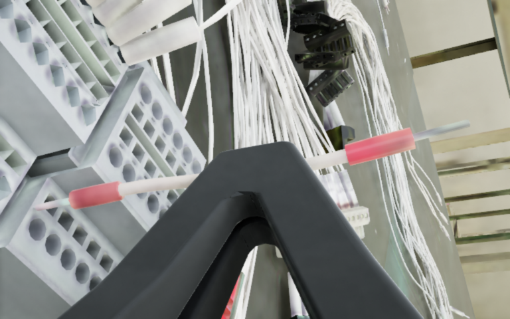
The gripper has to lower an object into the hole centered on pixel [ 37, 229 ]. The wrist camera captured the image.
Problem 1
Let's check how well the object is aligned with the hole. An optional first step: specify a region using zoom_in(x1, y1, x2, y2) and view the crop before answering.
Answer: zoom_in(0, 119, 200, 319)
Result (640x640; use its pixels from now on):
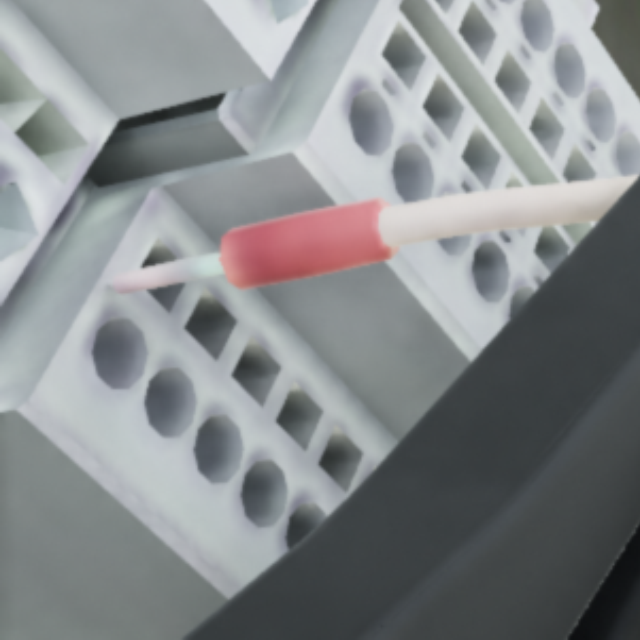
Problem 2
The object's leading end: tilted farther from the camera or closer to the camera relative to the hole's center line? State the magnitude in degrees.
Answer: Closer, 11.4°
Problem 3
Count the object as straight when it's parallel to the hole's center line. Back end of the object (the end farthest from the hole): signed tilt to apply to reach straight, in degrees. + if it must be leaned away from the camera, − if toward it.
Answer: -11.4°
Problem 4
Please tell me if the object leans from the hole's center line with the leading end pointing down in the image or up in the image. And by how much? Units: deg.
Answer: Down, 0.4°
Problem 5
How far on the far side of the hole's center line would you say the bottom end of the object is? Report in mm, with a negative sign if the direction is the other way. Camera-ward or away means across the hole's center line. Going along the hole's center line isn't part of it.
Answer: -0.2
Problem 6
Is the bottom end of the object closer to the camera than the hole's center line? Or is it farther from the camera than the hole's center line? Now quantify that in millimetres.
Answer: Closer, 0.2 mm
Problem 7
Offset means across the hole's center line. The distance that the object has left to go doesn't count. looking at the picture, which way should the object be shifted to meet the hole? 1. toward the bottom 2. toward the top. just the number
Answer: 1
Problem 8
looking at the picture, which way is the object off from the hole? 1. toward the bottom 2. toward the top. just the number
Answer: 2
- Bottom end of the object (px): [117, 284]
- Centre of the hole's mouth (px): [119, 352]
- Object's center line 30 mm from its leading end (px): [570, 193]
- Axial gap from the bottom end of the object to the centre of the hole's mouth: 1.0 mm
